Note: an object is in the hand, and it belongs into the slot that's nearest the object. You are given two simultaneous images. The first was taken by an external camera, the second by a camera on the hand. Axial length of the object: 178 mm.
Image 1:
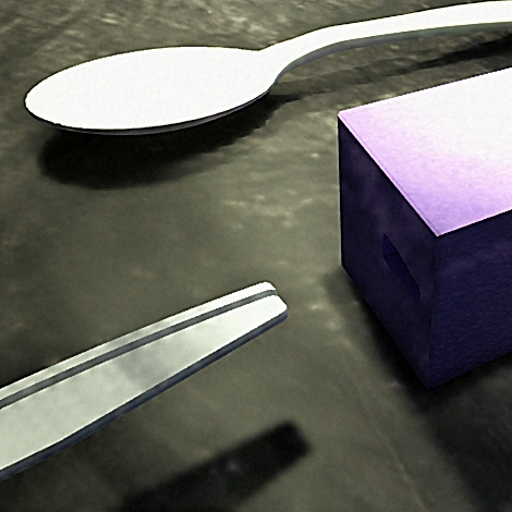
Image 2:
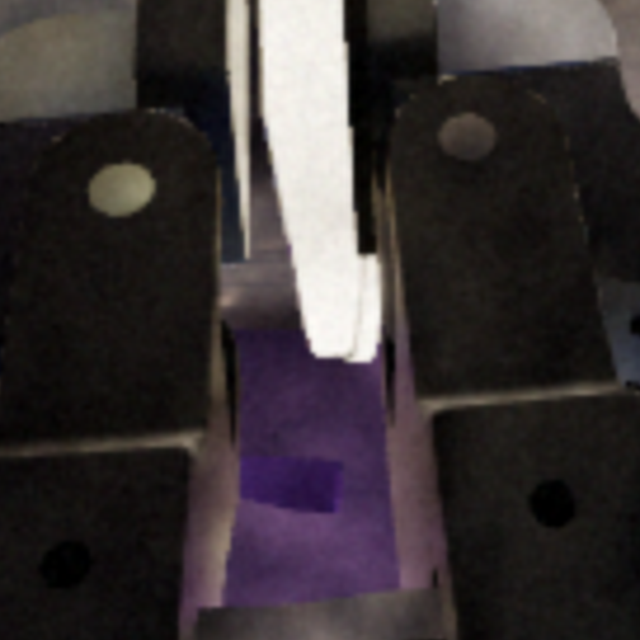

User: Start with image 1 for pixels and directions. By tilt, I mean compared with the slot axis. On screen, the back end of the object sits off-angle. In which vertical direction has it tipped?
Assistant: Down
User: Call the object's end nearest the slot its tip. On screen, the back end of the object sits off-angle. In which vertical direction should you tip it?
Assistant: Up
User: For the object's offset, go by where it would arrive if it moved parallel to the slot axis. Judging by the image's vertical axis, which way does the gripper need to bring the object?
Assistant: Down
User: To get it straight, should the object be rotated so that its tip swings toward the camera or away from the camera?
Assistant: Toward the camera
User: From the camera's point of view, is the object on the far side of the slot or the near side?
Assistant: The far side
